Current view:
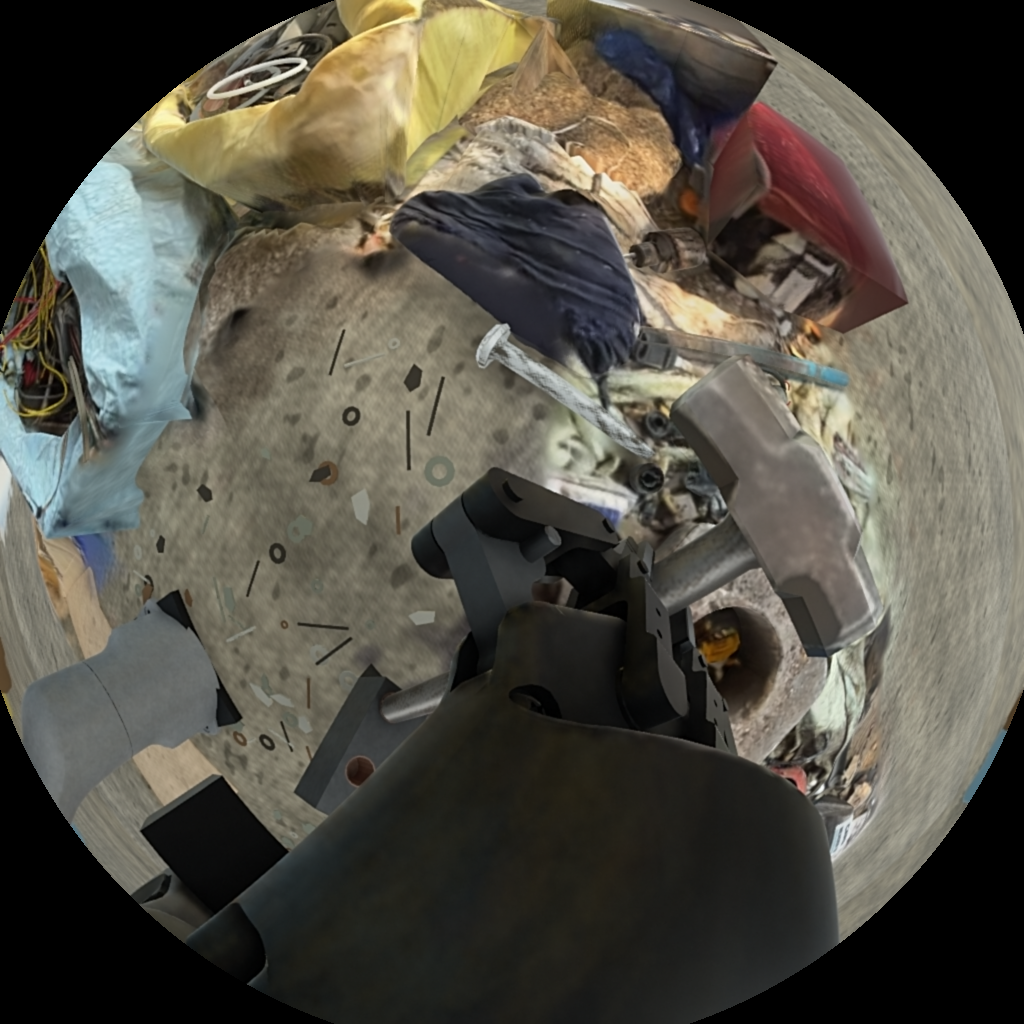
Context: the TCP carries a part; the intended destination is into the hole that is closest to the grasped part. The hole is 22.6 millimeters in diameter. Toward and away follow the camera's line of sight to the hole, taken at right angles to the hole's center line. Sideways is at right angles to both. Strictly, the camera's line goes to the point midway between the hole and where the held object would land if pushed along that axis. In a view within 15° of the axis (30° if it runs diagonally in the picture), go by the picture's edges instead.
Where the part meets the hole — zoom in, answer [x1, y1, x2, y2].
[360, 650, 480, 770]
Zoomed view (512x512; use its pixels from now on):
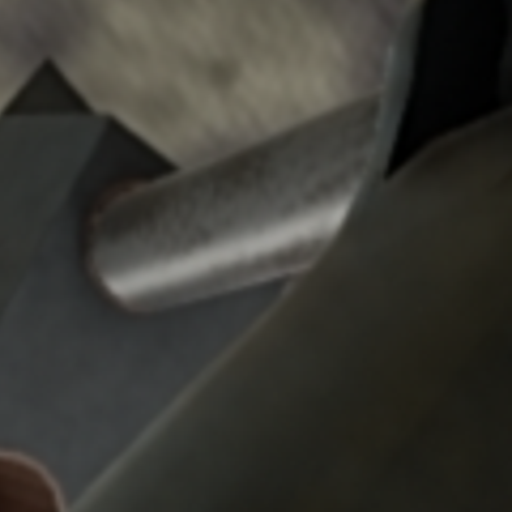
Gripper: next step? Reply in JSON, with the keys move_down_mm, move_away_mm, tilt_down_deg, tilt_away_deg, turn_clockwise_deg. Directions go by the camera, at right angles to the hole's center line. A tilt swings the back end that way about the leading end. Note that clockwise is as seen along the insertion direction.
{"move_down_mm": -1.3, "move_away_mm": 3.5, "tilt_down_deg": 11, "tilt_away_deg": 5, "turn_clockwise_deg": 0}
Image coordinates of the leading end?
[141, 252]
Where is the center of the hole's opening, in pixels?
[142, 245]
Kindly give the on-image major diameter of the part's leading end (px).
115 px
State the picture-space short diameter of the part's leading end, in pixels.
97 px
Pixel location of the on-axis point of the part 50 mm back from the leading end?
[292, 200]
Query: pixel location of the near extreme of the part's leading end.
[88, 249]
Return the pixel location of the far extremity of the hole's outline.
[194, 249]
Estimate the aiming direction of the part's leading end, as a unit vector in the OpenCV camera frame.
[-0.69, 0.54, 0.48]
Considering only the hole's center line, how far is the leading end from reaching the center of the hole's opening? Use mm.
4.9 mm
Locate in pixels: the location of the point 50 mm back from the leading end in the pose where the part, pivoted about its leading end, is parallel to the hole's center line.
[319, 263]
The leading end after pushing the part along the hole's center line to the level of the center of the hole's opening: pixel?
[126, 251]
